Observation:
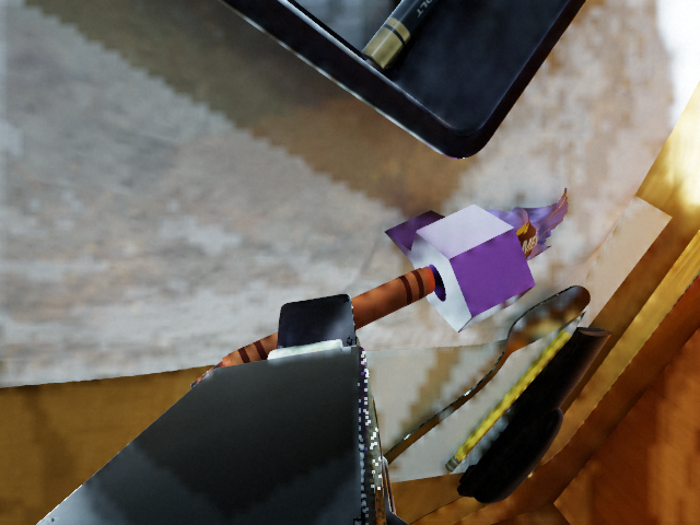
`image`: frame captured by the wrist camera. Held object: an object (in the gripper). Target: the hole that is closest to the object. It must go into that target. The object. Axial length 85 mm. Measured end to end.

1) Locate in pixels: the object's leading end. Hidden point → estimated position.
(429, 279)
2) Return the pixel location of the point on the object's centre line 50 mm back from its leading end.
(300, 339)
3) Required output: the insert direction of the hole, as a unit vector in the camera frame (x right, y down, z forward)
[0.90, -0.41, 0.16]
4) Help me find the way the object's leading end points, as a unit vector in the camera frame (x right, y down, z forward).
[0.89, -0.37, 0.28]
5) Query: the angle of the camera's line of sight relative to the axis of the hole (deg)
70 deg
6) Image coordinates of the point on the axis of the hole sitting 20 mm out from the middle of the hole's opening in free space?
(391, 305)
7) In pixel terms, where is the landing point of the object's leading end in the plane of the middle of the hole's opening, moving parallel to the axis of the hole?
(443, 272)
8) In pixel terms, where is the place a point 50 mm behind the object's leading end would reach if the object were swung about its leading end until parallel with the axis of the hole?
(301, 341)
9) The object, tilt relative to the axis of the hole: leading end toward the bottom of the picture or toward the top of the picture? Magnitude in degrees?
Down, 1 deg
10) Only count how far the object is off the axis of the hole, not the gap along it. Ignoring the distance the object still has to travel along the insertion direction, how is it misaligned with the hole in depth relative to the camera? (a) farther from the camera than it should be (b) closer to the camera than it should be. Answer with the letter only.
b
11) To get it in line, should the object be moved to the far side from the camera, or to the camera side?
To the far side from the camera, 11.9 mm.
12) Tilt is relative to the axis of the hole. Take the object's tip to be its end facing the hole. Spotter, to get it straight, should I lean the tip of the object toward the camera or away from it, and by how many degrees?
Toward the camera, 7°
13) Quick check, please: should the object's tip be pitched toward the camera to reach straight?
Yes
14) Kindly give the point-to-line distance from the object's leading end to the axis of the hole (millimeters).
12.1 mm
